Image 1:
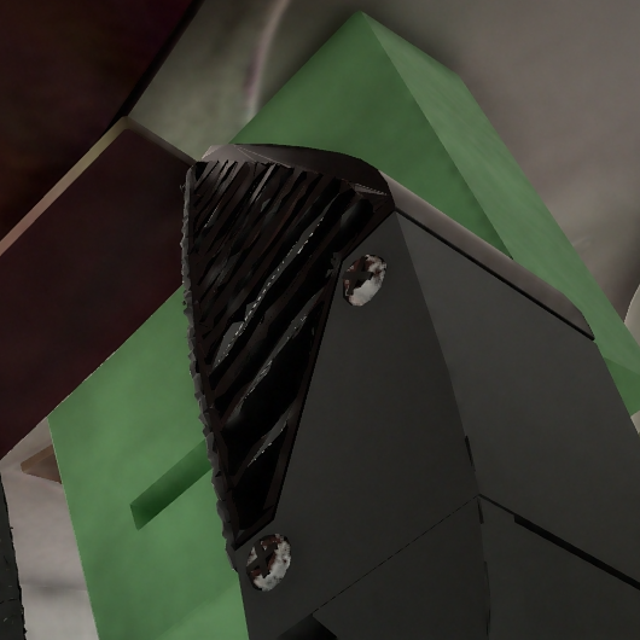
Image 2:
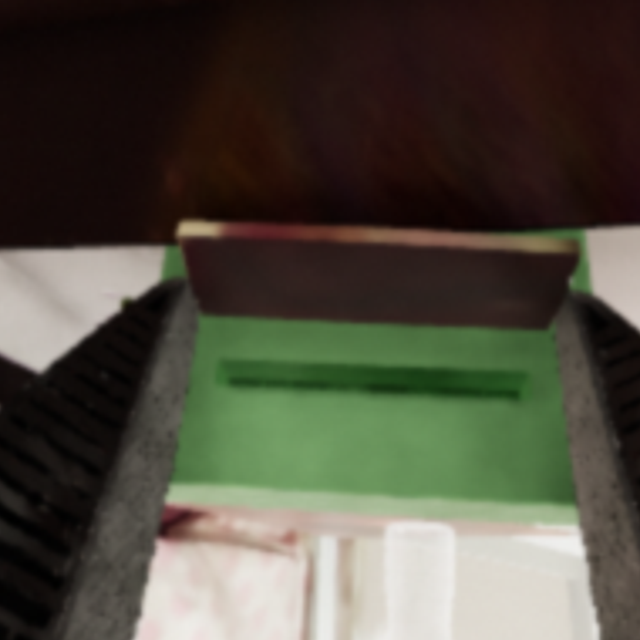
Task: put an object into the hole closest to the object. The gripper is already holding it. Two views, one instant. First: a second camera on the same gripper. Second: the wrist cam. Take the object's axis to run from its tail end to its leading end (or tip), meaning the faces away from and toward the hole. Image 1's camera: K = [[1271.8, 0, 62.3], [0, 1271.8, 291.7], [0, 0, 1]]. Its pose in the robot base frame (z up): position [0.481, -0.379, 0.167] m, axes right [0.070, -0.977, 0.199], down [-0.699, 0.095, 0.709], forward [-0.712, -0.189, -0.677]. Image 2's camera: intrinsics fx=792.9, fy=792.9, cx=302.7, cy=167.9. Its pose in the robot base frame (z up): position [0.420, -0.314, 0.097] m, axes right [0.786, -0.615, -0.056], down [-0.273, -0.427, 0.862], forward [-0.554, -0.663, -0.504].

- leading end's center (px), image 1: (119, 345)
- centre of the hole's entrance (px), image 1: (260, 408)
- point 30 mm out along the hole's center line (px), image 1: (112, 353)
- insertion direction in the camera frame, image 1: [0.78, 0.31, 0.55]
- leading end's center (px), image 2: (370, 318)
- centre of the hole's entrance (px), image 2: (370, 378)
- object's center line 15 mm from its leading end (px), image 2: (371, 269)
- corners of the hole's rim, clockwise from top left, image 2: (217, 358), (530, 372), (533, 400), (214, 385)
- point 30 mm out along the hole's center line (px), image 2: (369, 328)
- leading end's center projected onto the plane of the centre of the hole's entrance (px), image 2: (371, 367)
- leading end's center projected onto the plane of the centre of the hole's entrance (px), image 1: (256, 396)
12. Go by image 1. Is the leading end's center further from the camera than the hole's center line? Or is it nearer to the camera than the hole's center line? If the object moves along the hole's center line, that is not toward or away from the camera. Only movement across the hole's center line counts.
further
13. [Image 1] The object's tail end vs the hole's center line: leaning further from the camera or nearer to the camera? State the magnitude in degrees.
7° further
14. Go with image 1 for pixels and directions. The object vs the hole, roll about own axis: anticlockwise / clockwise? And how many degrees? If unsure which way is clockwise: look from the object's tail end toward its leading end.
1° clockwise
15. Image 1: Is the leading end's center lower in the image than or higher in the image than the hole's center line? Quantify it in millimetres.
1 mm higher
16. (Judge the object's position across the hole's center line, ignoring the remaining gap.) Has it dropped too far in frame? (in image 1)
No
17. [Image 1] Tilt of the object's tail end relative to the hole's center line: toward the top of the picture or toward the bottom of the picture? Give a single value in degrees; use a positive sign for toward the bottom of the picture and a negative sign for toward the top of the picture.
-7
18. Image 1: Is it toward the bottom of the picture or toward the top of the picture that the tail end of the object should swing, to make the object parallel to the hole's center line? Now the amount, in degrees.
7° down
